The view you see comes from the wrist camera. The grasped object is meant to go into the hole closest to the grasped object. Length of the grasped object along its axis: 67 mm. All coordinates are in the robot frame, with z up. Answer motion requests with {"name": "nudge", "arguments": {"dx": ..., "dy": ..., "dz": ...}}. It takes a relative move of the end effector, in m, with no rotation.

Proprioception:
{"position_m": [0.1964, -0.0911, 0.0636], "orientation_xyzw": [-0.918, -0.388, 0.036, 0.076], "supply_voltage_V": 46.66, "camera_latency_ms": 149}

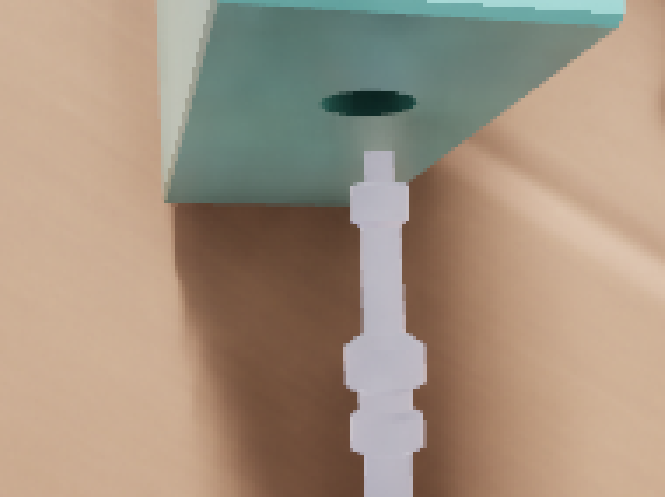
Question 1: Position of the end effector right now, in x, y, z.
[0.1964, -0.0911, 0.0636]

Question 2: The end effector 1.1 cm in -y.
{"name": "nudge", "arguments": {"dx": 0.0000, "dy": -0.0110, "dz": 0.0000}}
